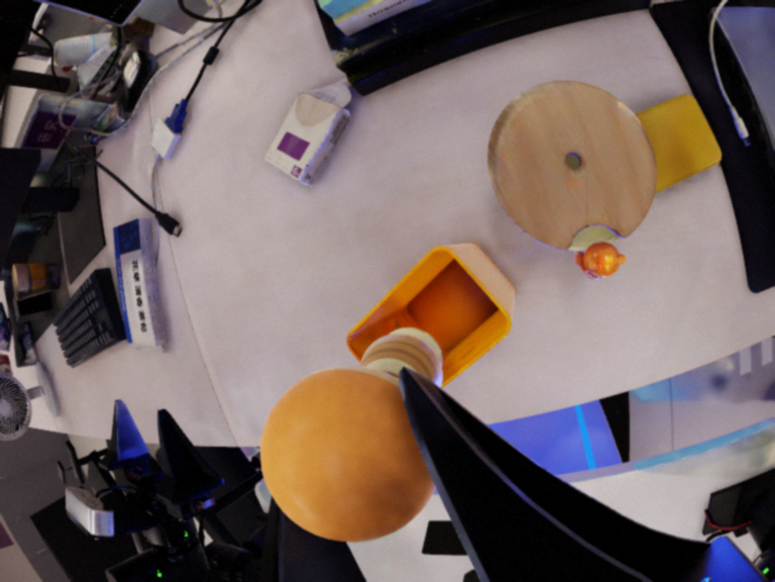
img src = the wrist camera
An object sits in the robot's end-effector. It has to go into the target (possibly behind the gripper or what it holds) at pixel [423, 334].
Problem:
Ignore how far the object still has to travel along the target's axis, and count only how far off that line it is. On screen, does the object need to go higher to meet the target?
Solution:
Yes
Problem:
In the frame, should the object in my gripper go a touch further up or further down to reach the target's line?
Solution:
up
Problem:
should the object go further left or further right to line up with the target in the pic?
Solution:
further left
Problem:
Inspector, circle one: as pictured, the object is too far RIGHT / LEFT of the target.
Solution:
Right
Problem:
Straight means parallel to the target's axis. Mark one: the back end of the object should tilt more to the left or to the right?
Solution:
left
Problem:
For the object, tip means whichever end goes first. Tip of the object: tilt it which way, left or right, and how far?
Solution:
7.4° to the right
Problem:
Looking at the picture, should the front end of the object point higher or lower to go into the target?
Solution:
higher
